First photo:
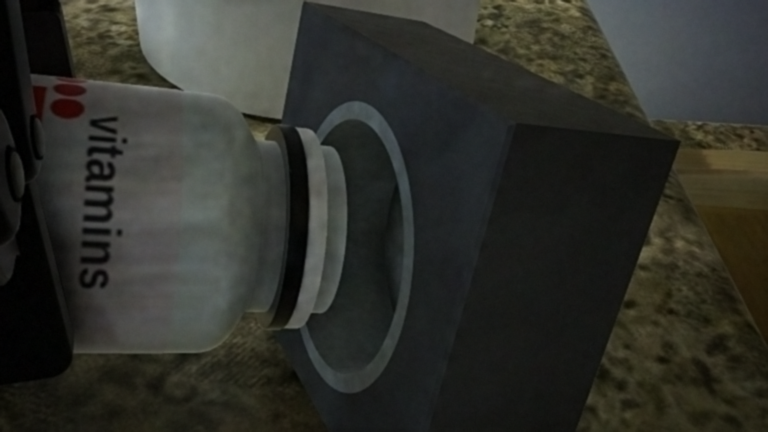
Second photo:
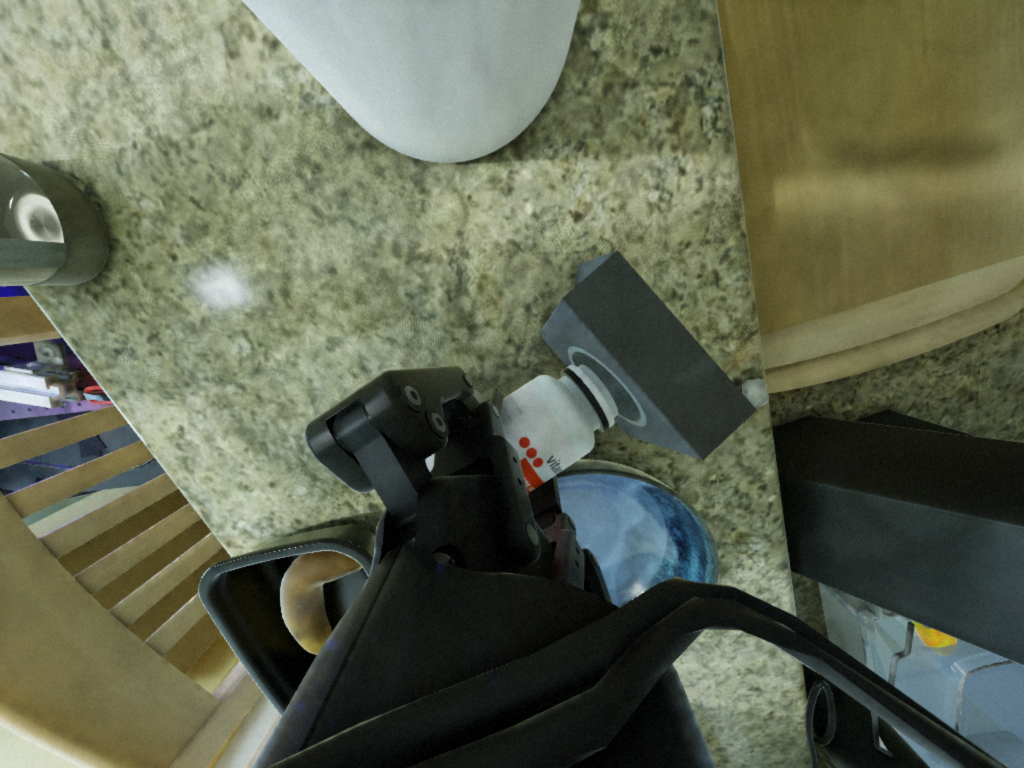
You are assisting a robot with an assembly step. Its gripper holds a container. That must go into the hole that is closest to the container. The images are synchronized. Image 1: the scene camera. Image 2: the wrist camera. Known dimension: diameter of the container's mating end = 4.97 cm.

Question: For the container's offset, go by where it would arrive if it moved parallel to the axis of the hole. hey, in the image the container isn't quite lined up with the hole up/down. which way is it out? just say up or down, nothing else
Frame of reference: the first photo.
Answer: up

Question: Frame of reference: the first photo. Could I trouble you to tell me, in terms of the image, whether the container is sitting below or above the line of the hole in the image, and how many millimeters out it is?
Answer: Above, 3 mm

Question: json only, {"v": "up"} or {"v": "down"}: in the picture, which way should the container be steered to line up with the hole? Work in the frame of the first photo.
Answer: {"v": "down"}

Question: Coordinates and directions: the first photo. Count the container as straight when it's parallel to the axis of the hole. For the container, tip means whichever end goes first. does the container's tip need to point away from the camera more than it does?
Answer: yes

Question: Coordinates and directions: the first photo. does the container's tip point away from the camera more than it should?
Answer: no

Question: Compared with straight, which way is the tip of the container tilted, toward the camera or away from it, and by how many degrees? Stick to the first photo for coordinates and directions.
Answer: Toward the camera, 8.0°
